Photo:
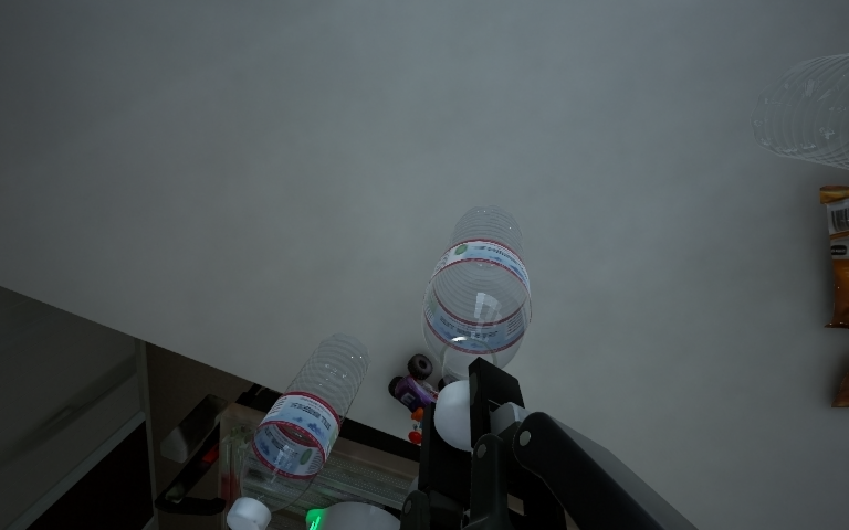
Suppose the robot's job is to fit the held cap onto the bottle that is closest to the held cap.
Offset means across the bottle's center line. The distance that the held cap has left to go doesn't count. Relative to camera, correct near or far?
Near

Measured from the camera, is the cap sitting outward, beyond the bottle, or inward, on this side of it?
Outward

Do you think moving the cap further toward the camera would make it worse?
No

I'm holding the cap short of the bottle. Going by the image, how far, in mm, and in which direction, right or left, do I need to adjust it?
3 mm, left

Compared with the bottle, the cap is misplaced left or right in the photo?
Right
